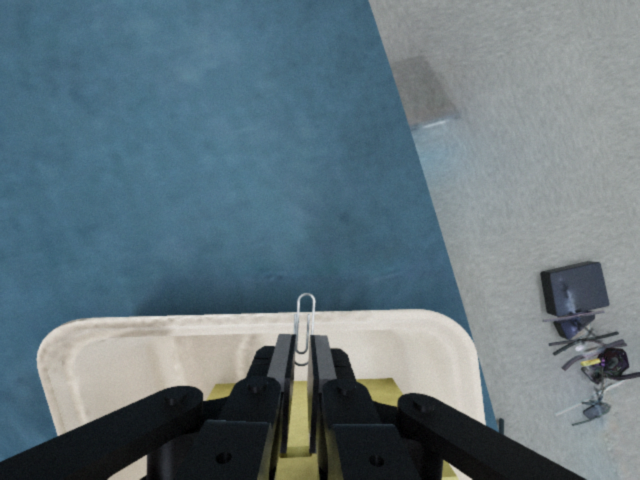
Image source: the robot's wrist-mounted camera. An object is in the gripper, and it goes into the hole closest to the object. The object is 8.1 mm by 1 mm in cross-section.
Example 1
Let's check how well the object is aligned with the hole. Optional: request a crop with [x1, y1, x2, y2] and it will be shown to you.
[160, 220, 420, 480]
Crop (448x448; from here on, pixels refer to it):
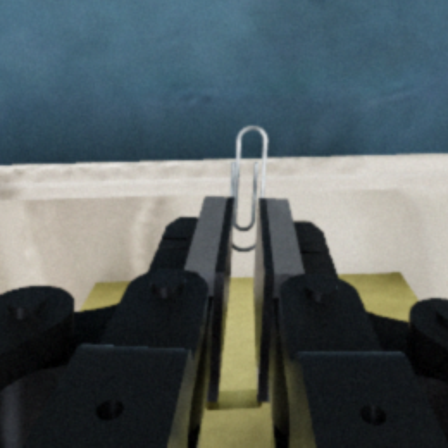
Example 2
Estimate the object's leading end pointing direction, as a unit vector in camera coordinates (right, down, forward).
[-0.06, 0.99, 0.13]
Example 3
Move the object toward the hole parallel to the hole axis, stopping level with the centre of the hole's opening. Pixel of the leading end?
(244, 400)
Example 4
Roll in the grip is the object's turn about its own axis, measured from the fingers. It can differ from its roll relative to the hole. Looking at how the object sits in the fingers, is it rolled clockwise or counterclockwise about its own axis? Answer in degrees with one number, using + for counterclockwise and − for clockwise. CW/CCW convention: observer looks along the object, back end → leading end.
6.2
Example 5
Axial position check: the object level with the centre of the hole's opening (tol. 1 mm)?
No
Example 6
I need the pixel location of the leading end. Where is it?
(243, 251)
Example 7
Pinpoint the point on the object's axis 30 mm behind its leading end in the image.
(251, 125)
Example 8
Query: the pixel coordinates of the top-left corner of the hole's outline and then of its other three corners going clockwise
(205, 391), (262, 389), (263, 407), (203, 410)
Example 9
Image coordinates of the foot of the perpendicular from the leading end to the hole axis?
(232, 251)
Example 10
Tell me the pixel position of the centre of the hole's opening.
(233, 399)
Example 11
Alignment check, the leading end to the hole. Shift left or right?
Left
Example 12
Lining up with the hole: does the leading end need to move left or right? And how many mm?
Left, 2.6 mm
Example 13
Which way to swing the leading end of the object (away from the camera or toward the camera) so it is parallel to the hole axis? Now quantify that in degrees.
Toward, 7.1 degrees
